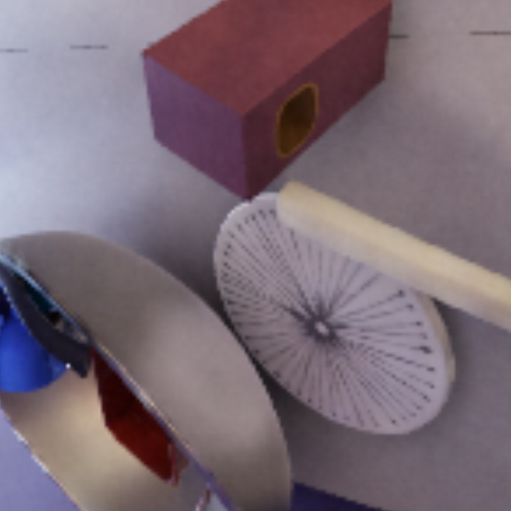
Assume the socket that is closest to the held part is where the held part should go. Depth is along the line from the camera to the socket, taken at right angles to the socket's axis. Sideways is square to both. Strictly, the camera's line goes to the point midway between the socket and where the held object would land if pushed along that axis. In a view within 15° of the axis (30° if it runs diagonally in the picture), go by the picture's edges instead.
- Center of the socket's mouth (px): (296, 120)
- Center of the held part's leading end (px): (284, 200)
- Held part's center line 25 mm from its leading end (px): (373, 241)
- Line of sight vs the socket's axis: 62 degrees
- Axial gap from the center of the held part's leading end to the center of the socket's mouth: 7 mm
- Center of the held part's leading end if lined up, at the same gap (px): (317, 132)
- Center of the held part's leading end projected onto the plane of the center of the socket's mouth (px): (264, 187)
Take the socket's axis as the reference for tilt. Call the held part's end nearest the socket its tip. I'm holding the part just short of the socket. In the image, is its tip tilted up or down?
Down
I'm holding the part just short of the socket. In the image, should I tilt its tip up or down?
Up
